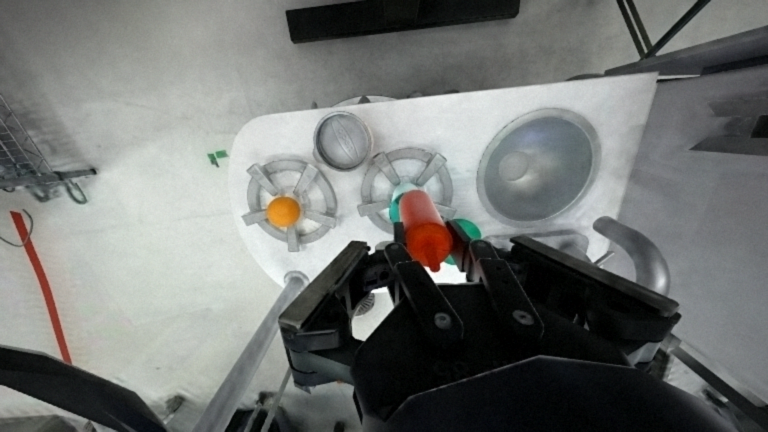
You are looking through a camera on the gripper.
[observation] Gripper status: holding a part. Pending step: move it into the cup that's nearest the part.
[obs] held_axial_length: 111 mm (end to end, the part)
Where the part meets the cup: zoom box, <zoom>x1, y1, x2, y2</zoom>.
<zoom>330, 130, 480, 280</zoom>
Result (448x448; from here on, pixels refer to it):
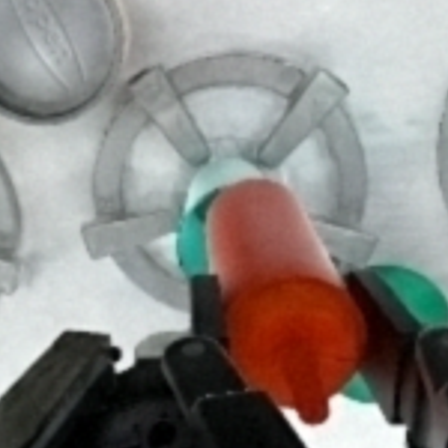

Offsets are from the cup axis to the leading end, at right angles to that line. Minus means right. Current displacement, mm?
-7.1 mm

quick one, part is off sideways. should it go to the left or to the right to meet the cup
to the left

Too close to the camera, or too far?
Too close.
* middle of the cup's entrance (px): x=239, y=245
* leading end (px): x=254, y=225
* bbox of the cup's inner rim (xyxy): [179, 187, 300, 300]

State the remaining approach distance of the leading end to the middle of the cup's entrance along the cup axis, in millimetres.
Hard to tell from this far: about 9 to 35 mm. A closer look would help.
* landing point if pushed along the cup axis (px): x=250, y=211
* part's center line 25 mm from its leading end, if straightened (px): x=262, y=250
